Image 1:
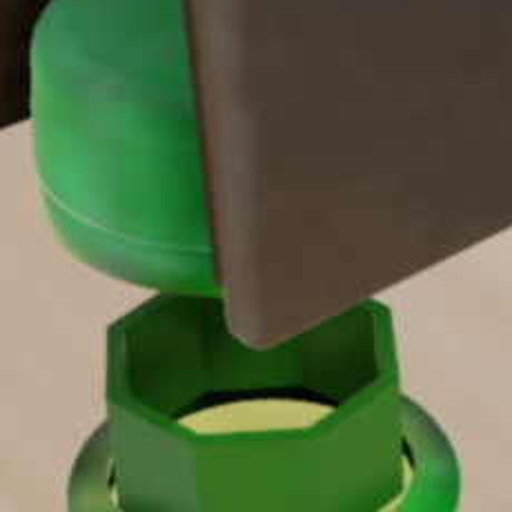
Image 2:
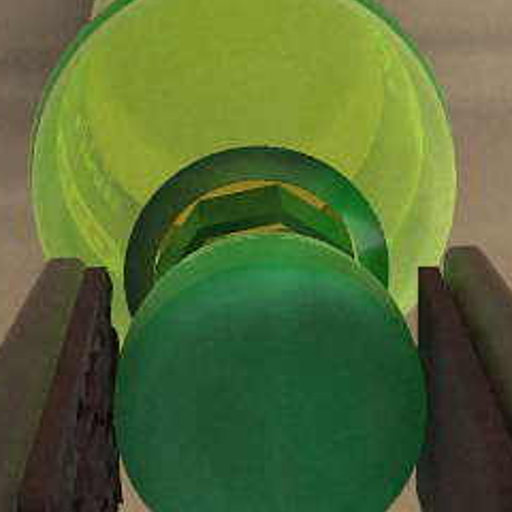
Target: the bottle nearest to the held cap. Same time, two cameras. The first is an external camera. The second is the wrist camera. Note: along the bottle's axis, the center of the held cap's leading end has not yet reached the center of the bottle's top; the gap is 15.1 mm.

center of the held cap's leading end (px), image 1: (231, 195)
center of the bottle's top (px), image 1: (249, 351)
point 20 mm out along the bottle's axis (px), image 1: (232, 139)
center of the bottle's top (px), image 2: (261, 314)
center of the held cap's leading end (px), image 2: (267, 369)
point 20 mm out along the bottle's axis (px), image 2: (270, 384)
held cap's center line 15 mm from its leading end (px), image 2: (272, 420)
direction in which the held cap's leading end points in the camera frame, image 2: [-0.09, -0.15, 0.99]
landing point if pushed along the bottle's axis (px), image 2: (261, 318)
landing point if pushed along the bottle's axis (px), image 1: (244, 352)
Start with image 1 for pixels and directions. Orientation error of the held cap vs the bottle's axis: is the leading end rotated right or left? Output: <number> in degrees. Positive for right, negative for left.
-3
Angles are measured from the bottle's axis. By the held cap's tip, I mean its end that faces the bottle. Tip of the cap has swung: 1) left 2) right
1
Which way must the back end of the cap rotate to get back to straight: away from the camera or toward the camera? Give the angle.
Toward the camera, 3°
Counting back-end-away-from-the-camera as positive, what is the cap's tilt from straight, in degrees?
3 degrees
